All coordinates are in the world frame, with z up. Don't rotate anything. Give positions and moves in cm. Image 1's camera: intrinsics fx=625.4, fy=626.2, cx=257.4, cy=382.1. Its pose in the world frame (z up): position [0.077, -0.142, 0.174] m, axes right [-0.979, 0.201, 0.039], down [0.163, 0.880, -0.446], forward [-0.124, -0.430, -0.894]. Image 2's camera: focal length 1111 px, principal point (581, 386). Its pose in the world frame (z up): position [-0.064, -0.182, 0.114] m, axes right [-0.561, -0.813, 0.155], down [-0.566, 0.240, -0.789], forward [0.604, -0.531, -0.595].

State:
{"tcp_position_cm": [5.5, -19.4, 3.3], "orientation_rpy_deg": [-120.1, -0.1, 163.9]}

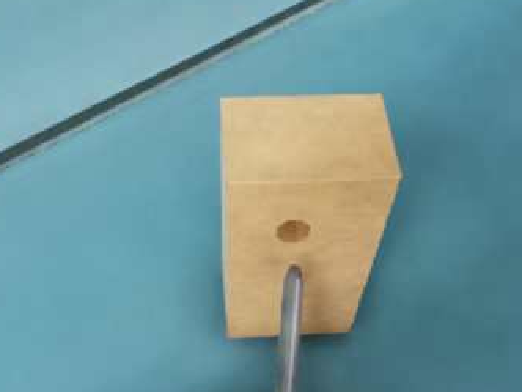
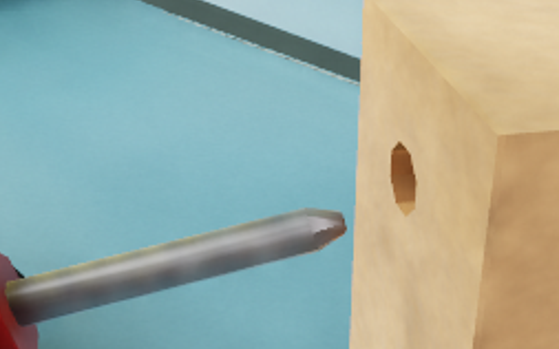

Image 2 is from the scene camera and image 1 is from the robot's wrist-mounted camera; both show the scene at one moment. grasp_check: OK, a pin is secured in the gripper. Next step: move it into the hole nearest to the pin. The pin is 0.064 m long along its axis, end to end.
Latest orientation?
[-120.1, -0.1, 163.9]
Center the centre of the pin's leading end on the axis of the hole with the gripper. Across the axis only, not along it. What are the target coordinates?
[5.5, -19.4, 3.8]
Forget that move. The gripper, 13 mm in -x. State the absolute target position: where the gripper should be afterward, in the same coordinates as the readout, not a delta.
[4.2, -19.4, 3.3]
